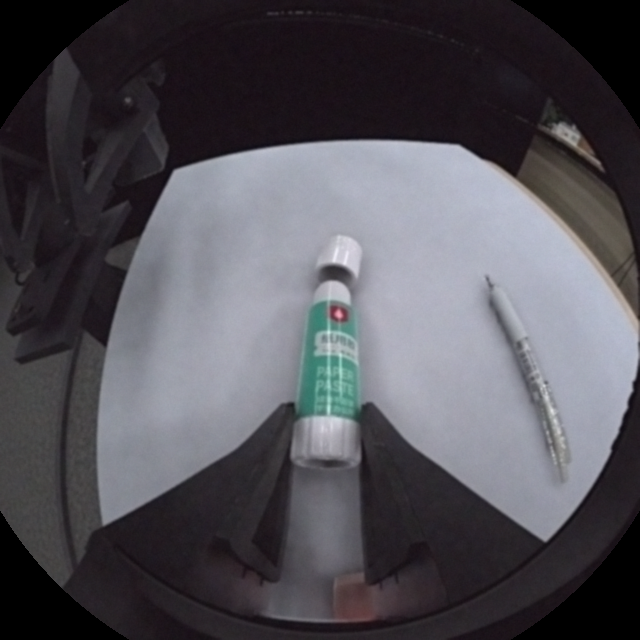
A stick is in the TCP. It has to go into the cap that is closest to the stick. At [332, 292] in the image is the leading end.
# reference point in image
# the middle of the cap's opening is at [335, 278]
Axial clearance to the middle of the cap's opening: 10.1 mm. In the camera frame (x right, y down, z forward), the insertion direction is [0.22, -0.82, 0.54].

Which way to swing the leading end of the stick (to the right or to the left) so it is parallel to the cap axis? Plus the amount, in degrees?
right, 8°

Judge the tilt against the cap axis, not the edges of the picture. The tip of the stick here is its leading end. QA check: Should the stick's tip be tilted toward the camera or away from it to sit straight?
The tip should be tilted 11° toward the camera.

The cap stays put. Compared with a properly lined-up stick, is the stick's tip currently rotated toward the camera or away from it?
The tip is rotated 11° away from the camera.
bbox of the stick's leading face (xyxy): [316, 280, 348, 304]
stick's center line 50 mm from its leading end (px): [329, 370]
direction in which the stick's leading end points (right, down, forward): [0.06, -0.73, 0.68]
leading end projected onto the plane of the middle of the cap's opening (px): [335, 279]
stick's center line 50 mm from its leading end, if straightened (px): [311, 376]
